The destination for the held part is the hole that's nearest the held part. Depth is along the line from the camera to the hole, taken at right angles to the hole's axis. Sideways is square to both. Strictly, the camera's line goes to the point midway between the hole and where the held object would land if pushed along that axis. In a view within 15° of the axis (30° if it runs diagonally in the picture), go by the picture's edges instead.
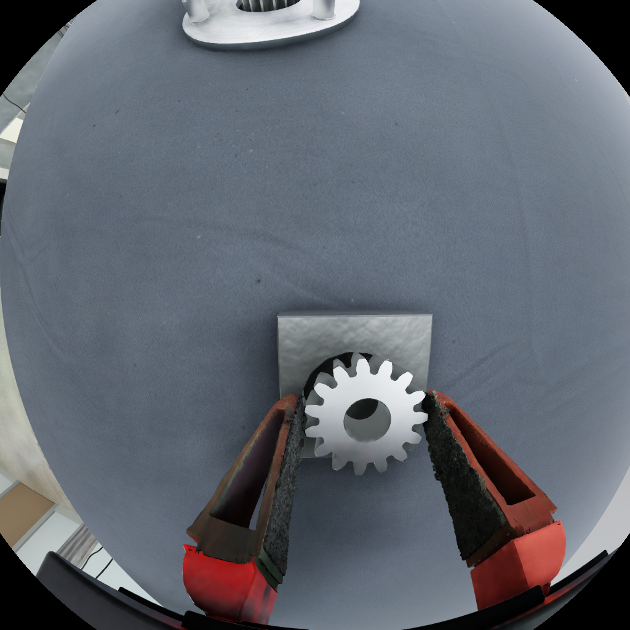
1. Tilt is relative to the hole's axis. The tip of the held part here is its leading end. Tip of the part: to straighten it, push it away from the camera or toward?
Toward
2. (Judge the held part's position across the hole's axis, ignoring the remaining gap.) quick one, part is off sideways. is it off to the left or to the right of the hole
to the right
